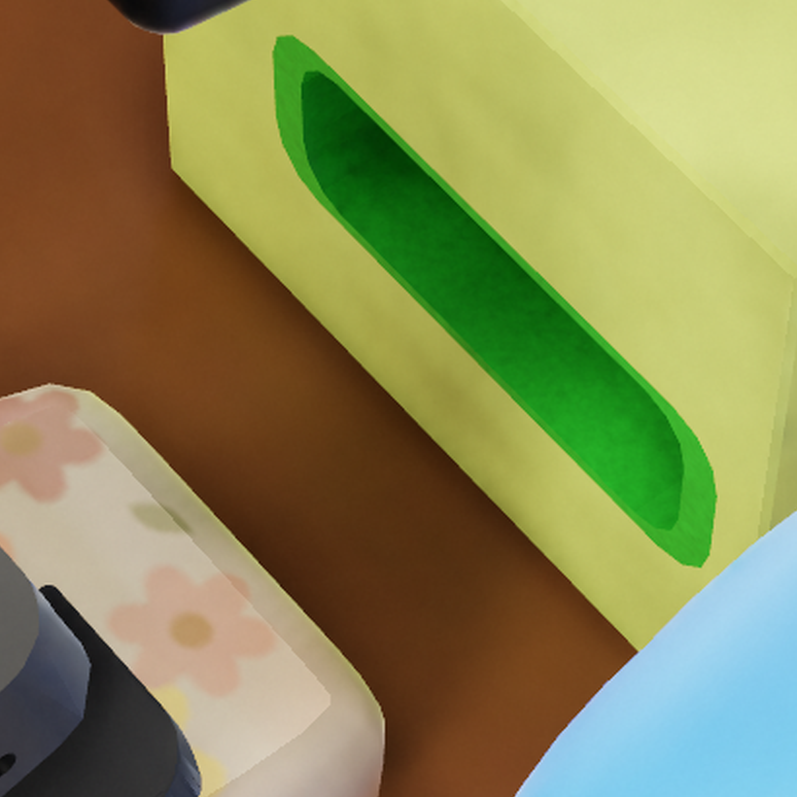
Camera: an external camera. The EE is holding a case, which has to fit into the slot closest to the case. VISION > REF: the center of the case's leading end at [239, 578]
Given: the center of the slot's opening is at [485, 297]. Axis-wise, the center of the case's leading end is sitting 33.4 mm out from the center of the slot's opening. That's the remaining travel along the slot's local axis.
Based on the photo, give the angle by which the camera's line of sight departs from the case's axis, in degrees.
66°

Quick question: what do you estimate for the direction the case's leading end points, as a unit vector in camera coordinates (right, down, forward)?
[0.78, -0.45, 0.45]

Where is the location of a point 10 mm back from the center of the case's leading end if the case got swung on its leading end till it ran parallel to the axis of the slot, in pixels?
[159, 632]

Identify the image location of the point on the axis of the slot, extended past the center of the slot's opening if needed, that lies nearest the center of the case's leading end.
[218, 472]

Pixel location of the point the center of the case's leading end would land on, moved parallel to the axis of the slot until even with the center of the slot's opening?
[499, 405]

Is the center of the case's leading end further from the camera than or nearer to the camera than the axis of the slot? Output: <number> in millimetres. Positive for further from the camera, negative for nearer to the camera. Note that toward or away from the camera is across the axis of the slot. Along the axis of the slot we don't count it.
+13

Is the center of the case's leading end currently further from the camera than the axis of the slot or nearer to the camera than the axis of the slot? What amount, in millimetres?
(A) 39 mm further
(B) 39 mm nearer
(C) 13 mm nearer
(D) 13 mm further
D

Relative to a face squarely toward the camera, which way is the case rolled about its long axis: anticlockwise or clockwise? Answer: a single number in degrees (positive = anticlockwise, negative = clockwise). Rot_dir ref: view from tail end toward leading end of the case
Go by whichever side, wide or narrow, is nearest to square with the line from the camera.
+28

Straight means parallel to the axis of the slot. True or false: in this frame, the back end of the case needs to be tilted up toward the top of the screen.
False

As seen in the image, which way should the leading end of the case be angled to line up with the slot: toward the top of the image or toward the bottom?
top

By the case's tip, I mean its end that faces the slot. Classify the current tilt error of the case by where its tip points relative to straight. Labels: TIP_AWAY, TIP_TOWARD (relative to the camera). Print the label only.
TIP_AWAY

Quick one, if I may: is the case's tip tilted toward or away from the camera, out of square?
Away

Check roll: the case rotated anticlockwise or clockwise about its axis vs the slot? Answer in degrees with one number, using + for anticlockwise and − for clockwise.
0
